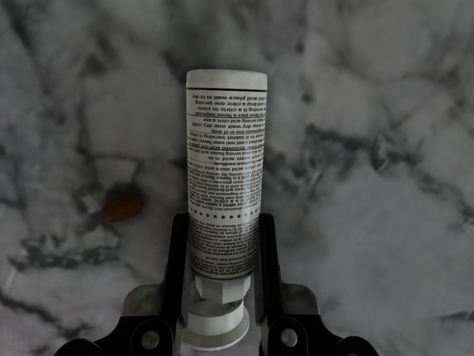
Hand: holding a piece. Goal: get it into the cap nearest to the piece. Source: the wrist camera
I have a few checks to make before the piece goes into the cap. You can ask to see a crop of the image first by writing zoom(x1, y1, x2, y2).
zoom(80, 96, 340, 356)
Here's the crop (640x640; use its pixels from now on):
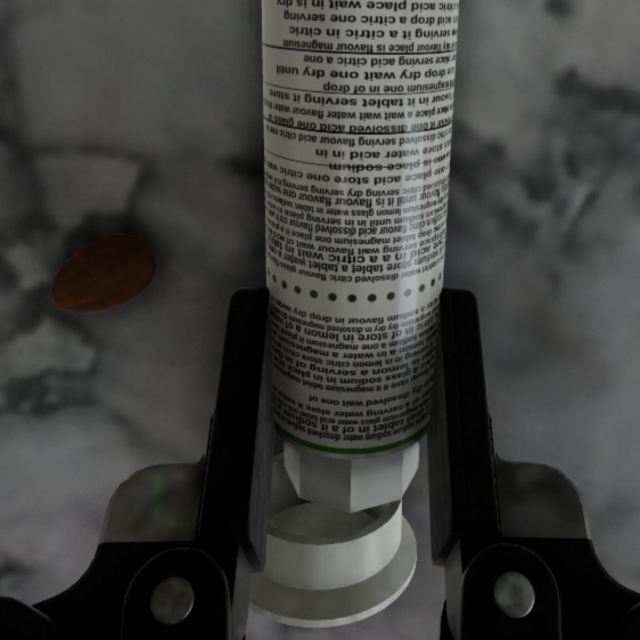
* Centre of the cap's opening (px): [322, 489]
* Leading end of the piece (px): [351, 467]
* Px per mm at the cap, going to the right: 5.6
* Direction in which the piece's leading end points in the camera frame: [-0.03, 0.96, 0.28]
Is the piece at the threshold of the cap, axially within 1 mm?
No
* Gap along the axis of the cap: 4.7 mm
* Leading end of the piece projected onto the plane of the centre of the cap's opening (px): [350, 490]
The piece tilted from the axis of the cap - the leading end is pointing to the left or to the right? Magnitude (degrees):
0°
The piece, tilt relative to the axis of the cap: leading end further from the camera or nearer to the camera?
Further
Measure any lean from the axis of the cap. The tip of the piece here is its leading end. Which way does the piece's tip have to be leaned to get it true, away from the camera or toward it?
Toward
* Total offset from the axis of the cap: 5.1 mm
